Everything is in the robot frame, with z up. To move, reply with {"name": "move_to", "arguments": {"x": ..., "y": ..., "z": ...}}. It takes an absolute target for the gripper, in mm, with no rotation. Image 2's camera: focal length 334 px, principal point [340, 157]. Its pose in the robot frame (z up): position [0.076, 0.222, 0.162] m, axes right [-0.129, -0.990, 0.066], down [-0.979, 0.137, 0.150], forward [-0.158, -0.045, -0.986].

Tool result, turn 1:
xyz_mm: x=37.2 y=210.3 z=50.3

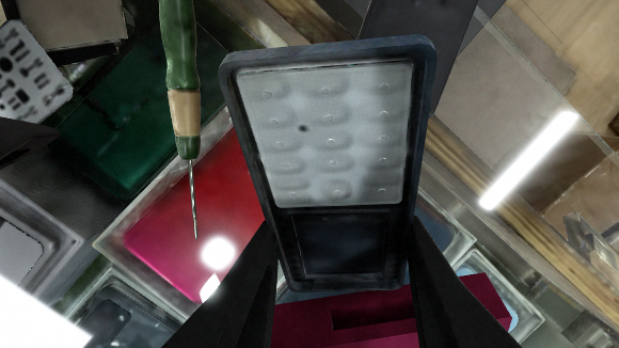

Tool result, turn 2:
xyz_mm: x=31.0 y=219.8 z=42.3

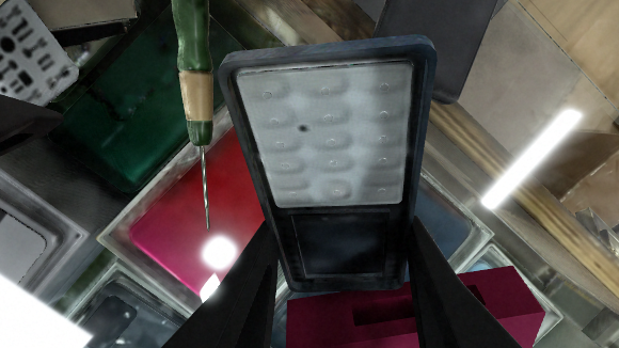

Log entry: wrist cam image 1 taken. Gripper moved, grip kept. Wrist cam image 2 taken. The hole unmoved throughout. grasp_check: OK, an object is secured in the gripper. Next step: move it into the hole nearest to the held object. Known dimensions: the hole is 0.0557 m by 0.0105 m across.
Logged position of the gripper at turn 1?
x=37.2 y=210.3 z=50.3
